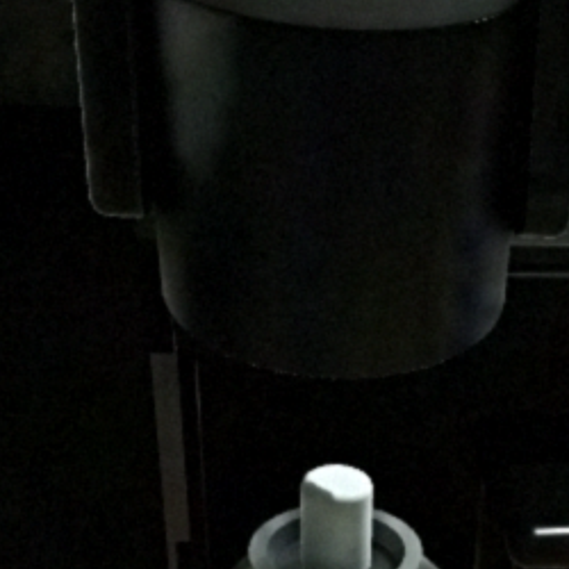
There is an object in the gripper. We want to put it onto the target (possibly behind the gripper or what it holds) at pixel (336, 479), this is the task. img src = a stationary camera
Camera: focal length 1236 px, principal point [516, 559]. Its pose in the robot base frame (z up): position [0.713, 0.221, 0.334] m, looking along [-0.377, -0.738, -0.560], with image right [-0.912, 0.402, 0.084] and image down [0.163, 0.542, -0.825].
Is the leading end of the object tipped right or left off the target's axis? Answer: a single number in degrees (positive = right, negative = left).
0
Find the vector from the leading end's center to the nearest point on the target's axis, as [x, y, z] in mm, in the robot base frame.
[0.1, 0.4, 0.0]
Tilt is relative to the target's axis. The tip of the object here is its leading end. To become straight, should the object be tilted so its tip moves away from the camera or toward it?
It should be tilted so its tip moves toward the camera.
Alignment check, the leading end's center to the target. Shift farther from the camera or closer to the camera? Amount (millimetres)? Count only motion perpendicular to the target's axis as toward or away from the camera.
closer, 0.4 mm
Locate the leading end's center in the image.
[336, 283]
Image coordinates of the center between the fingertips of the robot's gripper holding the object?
[337, 228]
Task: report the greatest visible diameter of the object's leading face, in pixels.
341 px
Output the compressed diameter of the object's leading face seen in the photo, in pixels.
173 px
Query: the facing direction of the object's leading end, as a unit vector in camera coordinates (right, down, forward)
[-0.10, 0.74, 0.67]
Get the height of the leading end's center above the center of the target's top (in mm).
34.5 mm
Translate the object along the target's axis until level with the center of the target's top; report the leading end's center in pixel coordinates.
[336, 478]
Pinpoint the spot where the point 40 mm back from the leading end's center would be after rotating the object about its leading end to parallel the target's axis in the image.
[337, 1]
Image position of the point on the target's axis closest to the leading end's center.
[336, 284]
